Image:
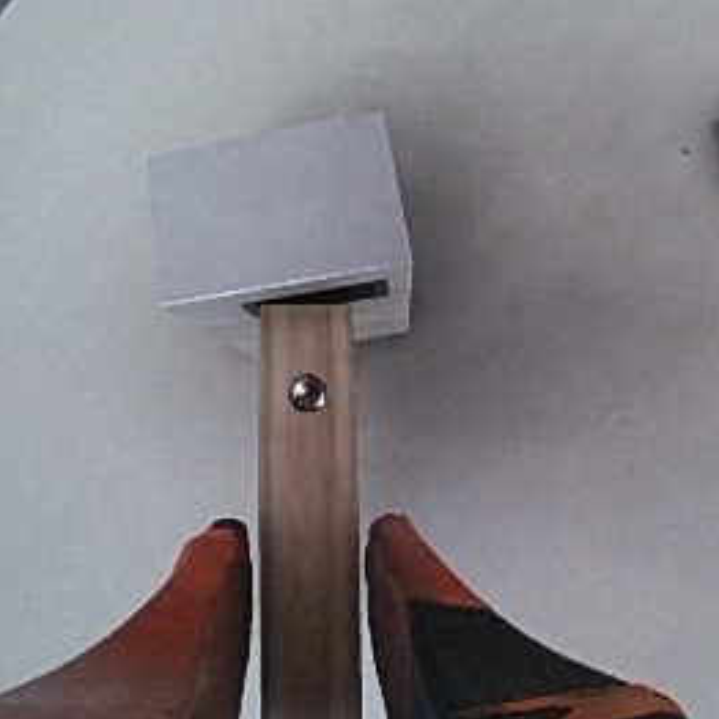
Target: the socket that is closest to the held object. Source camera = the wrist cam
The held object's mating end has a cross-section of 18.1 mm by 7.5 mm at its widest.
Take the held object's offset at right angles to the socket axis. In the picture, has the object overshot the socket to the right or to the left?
It has overshot to the left.
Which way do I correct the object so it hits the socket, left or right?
right
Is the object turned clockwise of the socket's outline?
Yes.
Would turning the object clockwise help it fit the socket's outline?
No.
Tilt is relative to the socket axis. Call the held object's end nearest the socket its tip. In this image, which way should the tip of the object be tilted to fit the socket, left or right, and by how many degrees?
Left, 7 degrees
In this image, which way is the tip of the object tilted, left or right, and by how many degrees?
Right, 7 degrees
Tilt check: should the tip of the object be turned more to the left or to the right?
left
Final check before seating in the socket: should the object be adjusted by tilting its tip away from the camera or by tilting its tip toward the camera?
It should be adjusted by tilting its tip 9° toward the camera.
